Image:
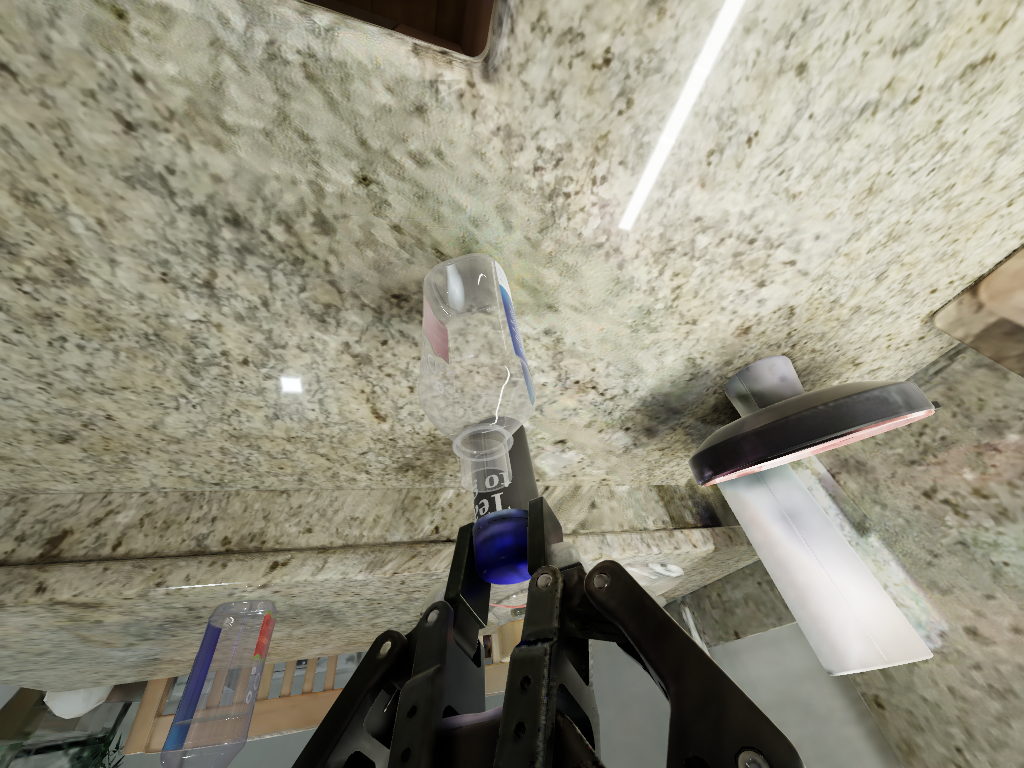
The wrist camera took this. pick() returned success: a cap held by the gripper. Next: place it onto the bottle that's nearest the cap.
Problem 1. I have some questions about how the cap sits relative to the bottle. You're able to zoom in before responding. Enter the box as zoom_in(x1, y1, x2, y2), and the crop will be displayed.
zoom_in(360, 420, 570, 630)
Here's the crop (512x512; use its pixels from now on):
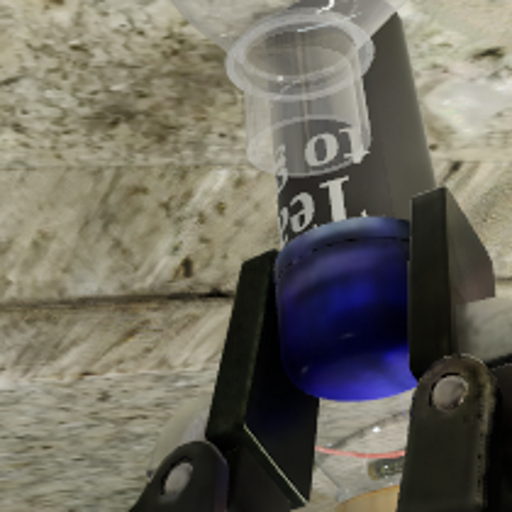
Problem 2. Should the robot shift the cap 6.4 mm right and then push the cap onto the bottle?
Not yet. That move goes the wrong way. Tilt the cap's back end 5.4 degrees away from the camera, pivoting on its leading end. Move the cap 6.4 mm left. Then push it straight on.
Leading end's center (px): (357, 258)
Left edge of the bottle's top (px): (246, 156)
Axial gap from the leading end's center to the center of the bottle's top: 23.7 mm
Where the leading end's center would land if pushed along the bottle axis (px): (341, 143)
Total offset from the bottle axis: 6.4 mm
